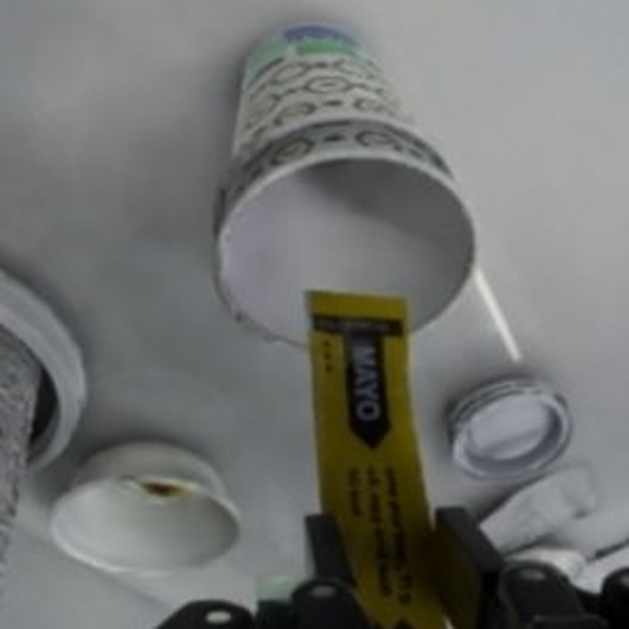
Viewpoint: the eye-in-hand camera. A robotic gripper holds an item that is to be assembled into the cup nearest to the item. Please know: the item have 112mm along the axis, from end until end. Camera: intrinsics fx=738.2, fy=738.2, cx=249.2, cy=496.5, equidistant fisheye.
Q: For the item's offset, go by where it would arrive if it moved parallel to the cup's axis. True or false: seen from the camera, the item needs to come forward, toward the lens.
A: False

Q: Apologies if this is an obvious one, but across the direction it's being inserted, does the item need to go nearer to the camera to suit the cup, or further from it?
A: further

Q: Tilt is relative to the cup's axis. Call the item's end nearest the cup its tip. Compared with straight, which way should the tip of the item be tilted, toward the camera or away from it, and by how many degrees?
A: Away from the camera, 8.4°

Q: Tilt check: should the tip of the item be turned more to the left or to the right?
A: left

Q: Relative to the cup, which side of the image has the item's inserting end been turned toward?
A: Right
